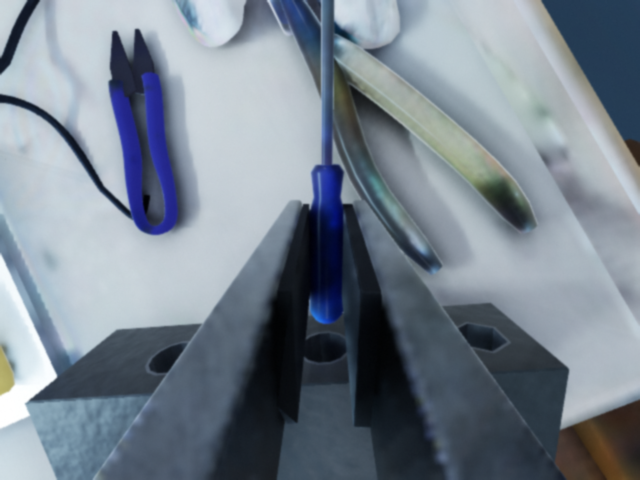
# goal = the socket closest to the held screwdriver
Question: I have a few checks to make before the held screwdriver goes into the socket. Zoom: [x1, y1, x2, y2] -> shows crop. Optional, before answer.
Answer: [160, 190, 380, 410]
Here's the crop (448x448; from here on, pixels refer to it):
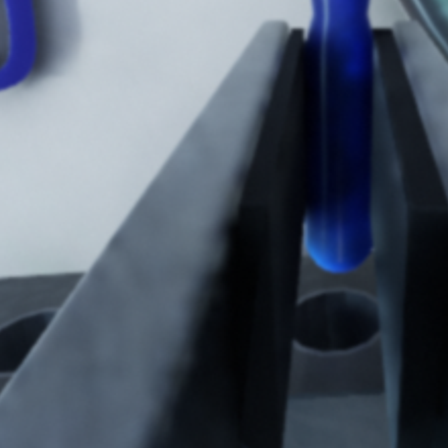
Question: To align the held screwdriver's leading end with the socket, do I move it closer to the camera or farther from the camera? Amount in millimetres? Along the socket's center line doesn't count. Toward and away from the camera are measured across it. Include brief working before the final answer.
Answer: Leading end at [339, 258], socket at [334, 319]
Gap along the axis ≈ 11.9 mm
Pushed straight in, it lands at [345, 320]
Its miss has a component of 2.4 px closer to the camera
Scale that way ≈ 3.56 px/mm
Offset = 2.4 / 3.56 = 0.7 mm
=> 0.7 mm farther
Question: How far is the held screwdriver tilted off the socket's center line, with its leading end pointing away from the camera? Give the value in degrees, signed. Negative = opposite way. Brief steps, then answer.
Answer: If it were straight, the held screwdriver would be seen about 60° from end-on
It's seen about 56° from end-on
Its tail end leans 60 - 56 = 4° closer to the camera, so its leading end points farther from the camera
=> 4
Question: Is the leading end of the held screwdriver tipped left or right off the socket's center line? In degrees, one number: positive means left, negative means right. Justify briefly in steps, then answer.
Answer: Leading end at [339, 258]
30 mm back along its center line: [340, 86]
If it were straight, that would be at [323, 83]
The difference has a component of 16.2 px right
At about 6.6 px/mm, that's 16.2 / 6.6 = 2.5 mm
Its tail end leans asin(2.5 / 30) = 5° that way, so its leading end points left
=> 5
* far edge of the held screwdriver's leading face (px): [337, 241]
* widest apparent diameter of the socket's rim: 97 px
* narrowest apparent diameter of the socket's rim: 59 px
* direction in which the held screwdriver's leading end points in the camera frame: [0.00, 0.94, 0.33]
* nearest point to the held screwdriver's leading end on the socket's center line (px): [328, 257]
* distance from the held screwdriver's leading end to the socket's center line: 1.9 mm
